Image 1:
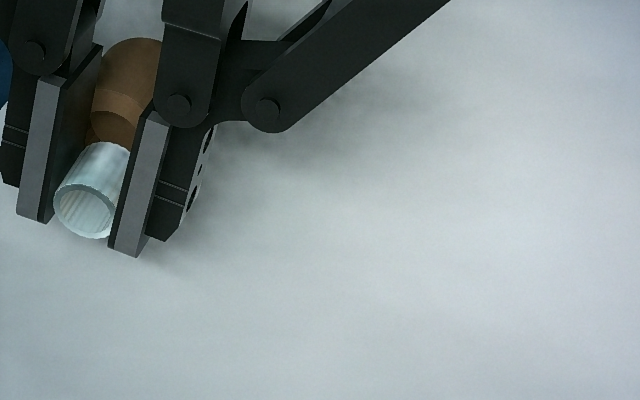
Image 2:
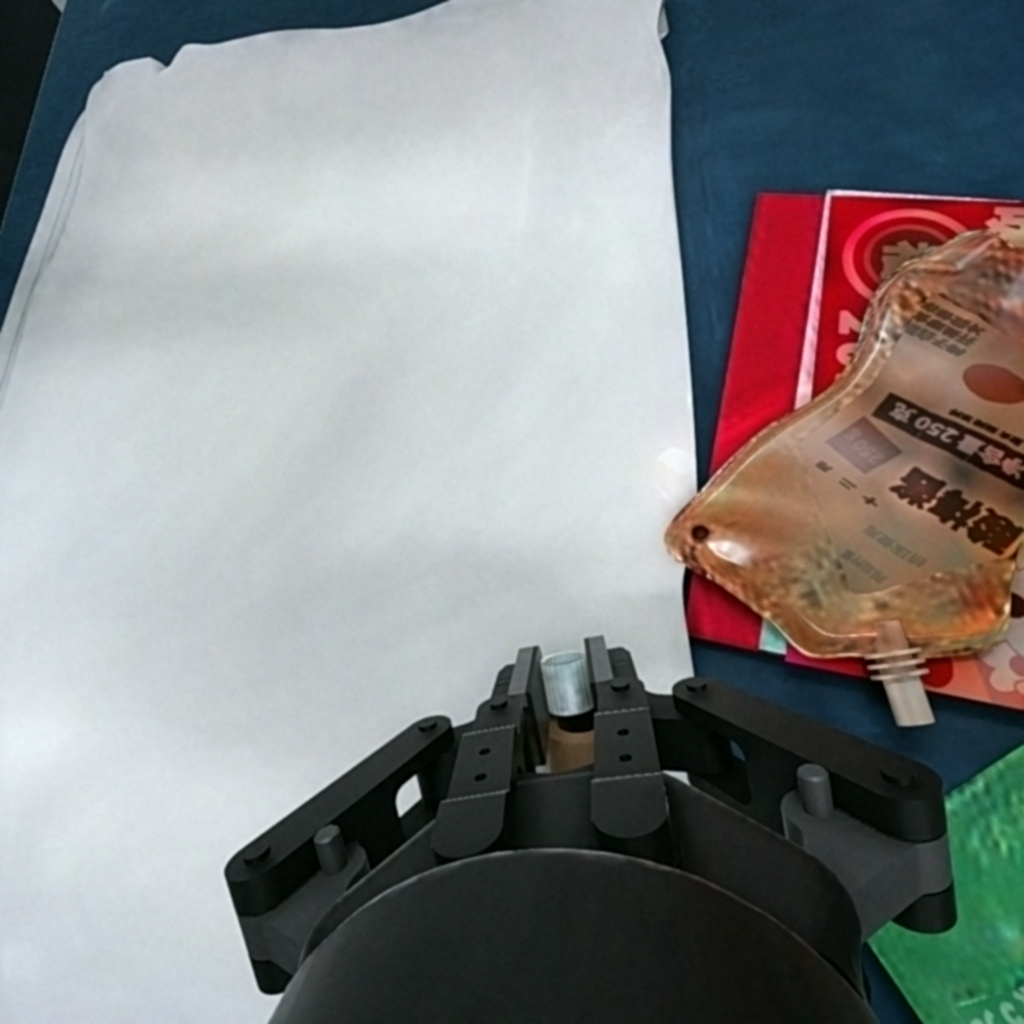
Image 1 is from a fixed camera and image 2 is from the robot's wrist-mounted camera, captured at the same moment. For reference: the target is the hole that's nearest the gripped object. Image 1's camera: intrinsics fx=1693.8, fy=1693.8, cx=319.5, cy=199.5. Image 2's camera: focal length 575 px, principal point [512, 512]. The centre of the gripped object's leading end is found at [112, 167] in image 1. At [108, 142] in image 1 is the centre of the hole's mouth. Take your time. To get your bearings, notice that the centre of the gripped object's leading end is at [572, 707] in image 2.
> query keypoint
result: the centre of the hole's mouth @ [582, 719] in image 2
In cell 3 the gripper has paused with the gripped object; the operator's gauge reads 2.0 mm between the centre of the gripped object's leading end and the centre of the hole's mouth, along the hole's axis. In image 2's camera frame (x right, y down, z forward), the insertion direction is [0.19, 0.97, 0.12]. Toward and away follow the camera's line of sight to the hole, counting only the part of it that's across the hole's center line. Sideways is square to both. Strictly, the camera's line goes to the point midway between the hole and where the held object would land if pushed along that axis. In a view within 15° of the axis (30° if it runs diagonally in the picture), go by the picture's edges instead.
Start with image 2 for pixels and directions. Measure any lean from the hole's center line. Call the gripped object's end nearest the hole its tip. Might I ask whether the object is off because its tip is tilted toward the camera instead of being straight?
Yes

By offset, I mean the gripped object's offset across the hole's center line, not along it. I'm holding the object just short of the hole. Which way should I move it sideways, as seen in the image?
Right.

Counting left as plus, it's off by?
2 mm

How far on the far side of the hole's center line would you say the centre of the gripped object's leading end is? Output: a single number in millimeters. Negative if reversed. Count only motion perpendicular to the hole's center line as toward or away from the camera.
5

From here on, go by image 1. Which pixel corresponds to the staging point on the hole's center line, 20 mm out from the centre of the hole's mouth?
[76, 185]

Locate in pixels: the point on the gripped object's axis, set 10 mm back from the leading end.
[96, 194]

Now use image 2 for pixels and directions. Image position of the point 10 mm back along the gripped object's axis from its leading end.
[567, 677]

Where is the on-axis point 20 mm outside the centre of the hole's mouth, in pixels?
[570, 660]

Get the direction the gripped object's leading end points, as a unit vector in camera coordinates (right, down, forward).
[0.18, 0.98, -0.01]

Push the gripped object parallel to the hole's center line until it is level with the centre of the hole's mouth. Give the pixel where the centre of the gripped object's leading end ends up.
[573, 713]

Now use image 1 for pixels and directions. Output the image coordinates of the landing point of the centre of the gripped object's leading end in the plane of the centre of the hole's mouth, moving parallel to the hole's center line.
[115, 163]

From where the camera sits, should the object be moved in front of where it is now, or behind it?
in front

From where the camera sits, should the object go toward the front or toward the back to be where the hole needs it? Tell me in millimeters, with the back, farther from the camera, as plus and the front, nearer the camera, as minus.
-4 mm
